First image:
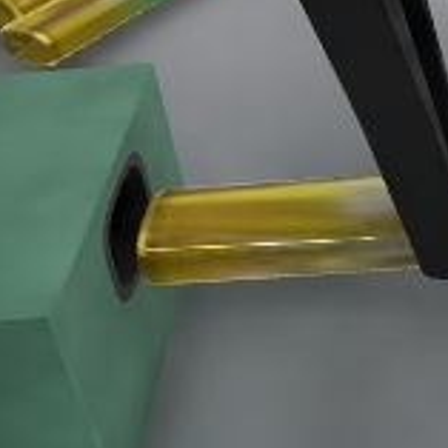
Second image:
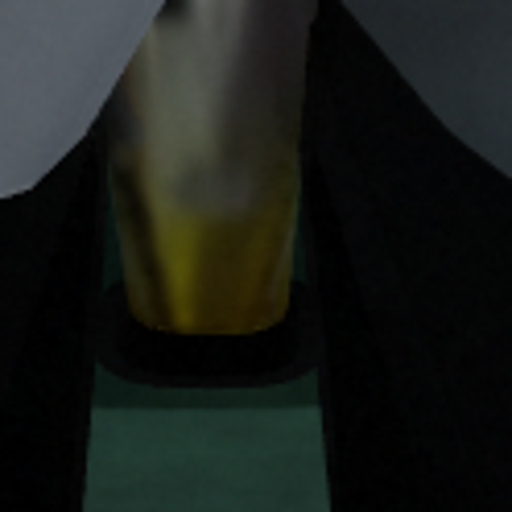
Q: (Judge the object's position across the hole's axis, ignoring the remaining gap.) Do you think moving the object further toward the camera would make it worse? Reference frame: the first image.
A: No
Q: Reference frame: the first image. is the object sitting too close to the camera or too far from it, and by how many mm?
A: too far from the camera, 1.4 mm
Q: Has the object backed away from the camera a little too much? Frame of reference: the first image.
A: Yes
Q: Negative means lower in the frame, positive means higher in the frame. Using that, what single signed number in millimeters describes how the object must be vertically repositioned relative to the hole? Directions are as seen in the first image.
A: +2.3 mm
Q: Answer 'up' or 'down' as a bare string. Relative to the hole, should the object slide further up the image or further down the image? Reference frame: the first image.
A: up
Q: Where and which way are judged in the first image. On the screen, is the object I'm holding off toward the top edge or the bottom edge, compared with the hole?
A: bottom
